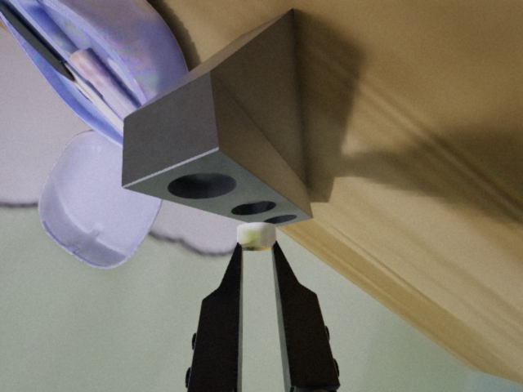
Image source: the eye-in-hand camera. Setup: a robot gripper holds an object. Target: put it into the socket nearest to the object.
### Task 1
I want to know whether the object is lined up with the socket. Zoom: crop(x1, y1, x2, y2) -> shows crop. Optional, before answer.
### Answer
crop(210, 170, 310, 270)
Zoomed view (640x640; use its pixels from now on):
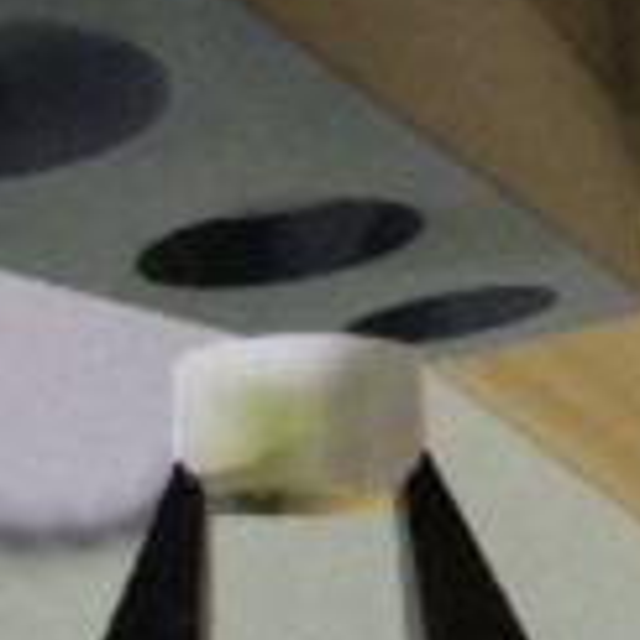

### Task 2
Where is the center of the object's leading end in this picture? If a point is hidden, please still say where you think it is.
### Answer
(298, 363)

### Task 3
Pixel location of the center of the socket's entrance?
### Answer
(281, 247)

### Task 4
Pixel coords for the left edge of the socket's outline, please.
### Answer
(135, 270)

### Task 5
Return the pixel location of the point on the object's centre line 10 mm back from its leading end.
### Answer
(303, 491)

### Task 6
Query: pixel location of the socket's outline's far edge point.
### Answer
(286, 282)

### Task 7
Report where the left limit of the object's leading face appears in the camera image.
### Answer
(175, 369)

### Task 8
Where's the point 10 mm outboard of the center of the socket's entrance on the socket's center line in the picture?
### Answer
(300, 367)

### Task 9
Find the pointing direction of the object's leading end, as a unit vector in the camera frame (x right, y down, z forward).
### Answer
[-0.04, -0.94, 0.35]

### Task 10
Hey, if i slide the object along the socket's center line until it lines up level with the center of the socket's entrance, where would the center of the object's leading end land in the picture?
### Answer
(280, 248)

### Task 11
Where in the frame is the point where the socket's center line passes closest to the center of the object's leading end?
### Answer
(299, 362)

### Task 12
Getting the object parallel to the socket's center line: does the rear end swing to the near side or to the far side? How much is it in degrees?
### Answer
2 deg to the far side

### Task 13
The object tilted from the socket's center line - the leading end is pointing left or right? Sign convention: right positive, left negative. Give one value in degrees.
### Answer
7

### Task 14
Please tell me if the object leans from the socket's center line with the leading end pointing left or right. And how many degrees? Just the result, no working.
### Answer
7 deg right

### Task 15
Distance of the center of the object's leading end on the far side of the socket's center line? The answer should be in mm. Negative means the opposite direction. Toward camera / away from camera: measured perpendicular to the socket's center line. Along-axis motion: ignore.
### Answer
0

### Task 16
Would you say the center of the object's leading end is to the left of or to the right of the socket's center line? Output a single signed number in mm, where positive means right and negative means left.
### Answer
0

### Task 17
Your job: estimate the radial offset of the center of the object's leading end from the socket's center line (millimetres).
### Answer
0
